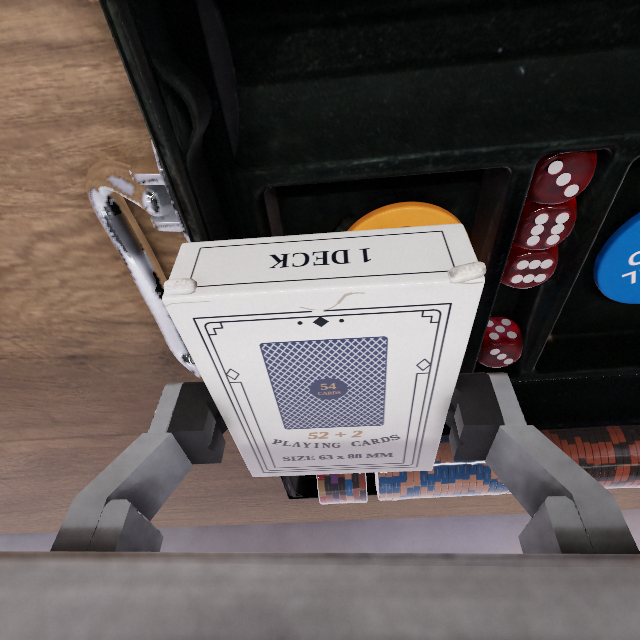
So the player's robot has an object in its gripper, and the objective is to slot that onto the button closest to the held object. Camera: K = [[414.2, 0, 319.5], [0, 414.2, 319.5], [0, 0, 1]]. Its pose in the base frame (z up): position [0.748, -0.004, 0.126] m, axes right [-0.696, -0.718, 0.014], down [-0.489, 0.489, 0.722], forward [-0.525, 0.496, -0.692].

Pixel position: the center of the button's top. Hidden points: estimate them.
(402, 267)
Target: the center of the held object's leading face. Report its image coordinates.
(331, 353)
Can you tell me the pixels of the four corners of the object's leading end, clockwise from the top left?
(180, 241), (463, 221), (423, 422), (257, 429)
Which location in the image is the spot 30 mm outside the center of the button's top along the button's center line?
(417, 329)
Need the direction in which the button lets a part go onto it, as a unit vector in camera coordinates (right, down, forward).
[-0.01, -0.72, 0.69]
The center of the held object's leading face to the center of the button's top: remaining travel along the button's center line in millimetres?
36.6 mm
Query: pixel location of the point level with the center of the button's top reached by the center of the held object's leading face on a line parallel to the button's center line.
(328, 275)
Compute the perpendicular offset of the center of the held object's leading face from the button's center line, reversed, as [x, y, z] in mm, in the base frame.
[-16.0, -21.5, 0.0]
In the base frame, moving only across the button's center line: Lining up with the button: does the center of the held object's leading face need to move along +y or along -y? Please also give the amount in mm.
-y, 21.5 mm
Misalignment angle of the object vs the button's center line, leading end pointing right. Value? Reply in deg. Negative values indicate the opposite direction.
1
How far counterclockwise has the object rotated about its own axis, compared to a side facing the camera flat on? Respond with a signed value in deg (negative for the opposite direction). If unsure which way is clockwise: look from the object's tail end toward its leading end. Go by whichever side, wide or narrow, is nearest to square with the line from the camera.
3
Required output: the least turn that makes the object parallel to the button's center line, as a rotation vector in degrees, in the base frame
[1, 0, 0]
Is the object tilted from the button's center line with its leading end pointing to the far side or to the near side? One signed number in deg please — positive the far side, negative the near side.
-1
